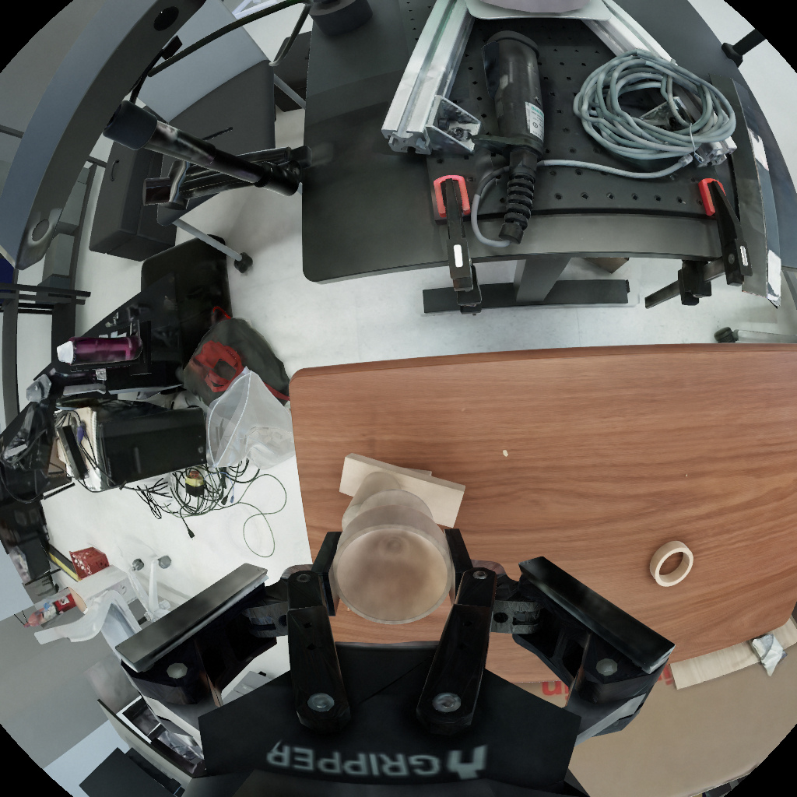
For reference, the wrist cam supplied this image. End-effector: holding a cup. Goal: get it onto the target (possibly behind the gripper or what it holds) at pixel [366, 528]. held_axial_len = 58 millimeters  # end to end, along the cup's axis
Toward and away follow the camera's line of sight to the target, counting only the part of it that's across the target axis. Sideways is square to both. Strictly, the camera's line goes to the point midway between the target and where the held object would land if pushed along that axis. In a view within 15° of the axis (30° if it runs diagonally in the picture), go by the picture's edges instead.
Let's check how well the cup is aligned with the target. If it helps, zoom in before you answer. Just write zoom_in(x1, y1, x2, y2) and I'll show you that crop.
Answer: zoom_in(310, 440, 510, 640)
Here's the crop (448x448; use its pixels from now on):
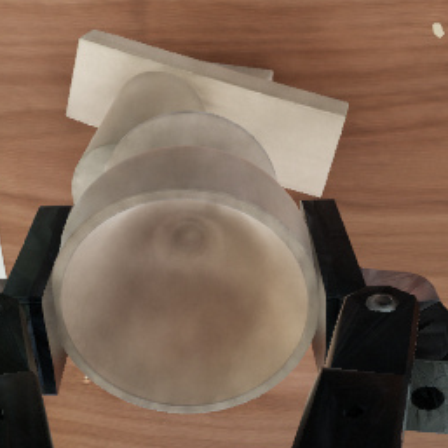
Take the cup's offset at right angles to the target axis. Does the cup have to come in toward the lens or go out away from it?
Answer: out
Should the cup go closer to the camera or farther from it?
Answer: Farther
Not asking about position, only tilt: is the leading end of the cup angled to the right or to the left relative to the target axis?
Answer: Left
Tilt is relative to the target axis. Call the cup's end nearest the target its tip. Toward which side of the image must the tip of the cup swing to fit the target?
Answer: Right
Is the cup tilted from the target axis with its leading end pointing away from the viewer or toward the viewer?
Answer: Away
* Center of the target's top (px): (127, 199)
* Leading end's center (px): (189, 190)
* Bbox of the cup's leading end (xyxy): [103, 109, 276, 266]
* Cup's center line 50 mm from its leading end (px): (184, 290)
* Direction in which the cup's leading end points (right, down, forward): [0.01, -0.02, 1.00]
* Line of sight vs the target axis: 33°
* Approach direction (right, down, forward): [0.26, -0.09, 0.96]
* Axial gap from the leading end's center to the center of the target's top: 6 mm
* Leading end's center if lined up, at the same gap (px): (119, 208)
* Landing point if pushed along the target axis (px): (196, 181)
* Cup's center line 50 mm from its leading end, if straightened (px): (114, 300)
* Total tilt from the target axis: 15°
